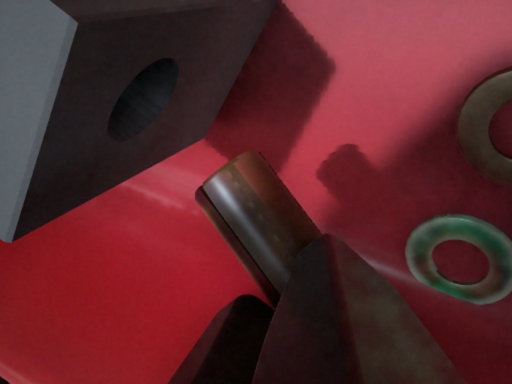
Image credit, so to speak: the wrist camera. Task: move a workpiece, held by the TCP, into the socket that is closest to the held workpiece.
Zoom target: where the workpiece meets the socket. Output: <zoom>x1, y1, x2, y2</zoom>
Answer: <zoom>50, 0, 350, 300</zoom>
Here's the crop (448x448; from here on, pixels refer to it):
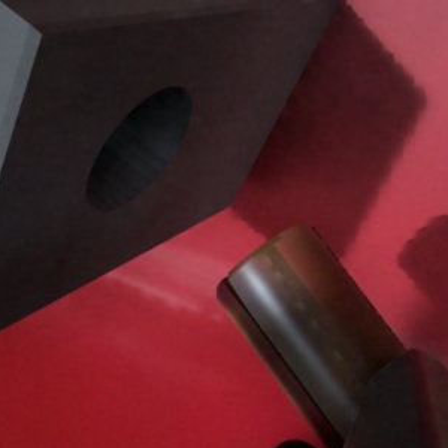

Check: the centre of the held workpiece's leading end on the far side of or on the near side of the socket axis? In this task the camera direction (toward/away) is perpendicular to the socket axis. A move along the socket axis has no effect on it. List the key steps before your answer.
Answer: Leading end at [262, 258], socket at [141, 151]
Gap along the axis ≈ 11.6 mm
Pushed straight in, it lands at [150, 171]
Its miss has a component of 19.3 px to the far side
Scale that way ≈ 5.14 px/mm
Offset = 19.3 / 5.14 = 3.8 mm
So: far side

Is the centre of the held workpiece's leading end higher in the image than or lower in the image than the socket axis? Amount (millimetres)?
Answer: lower, 0.8 mm

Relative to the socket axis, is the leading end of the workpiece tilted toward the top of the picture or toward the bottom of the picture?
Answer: up

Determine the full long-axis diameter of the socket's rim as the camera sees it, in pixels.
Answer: 152 px

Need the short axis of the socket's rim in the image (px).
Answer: 63 px

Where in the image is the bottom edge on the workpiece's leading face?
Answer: [214, 295]

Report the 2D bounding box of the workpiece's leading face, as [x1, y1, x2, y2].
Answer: [213, 221, 310, 295]

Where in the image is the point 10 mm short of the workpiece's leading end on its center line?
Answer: [338, 361]

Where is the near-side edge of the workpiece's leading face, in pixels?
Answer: [251, 251]

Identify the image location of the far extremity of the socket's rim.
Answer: [163, 169]

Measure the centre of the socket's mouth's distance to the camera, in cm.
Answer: 5.9 cm

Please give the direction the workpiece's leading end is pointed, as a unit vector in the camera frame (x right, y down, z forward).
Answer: [-0.60, -0.79, 0.12]
